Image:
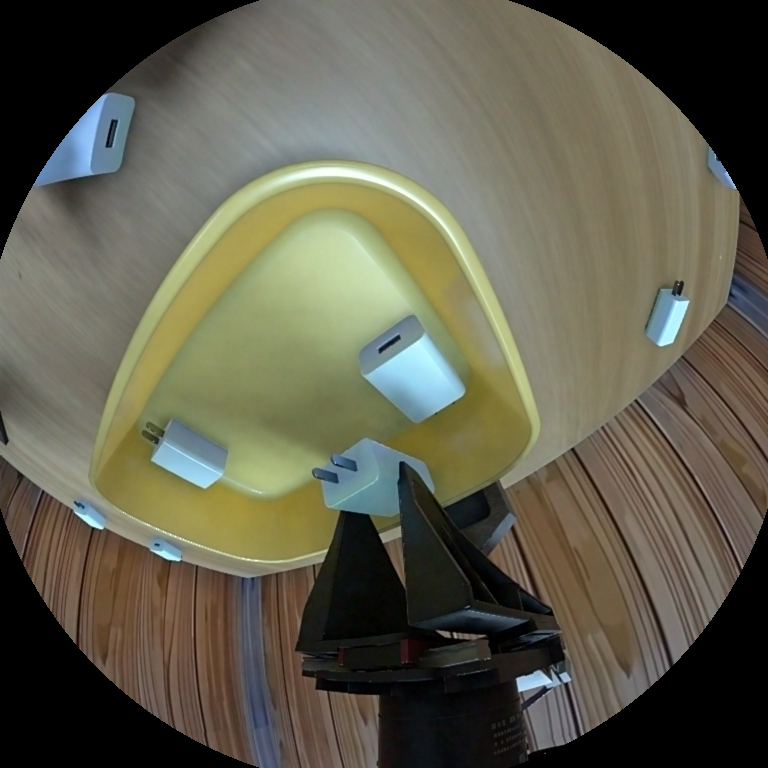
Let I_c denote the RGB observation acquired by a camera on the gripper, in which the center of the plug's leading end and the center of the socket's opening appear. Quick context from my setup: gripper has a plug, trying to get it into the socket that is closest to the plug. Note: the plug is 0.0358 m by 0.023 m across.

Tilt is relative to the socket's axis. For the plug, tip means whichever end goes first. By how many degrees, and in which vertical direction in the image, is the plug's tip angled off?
8.1° up
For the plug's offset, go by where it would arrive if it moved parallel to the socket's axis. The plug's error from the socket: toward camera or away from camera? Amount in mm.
Away from camera, 15.4 mm.
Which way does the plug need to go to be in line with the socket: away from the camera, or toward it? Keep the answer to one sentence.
It needs to go toward the camera.
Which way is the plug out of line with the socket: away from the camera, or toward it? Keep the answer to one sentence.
It is out of line away from the camera.
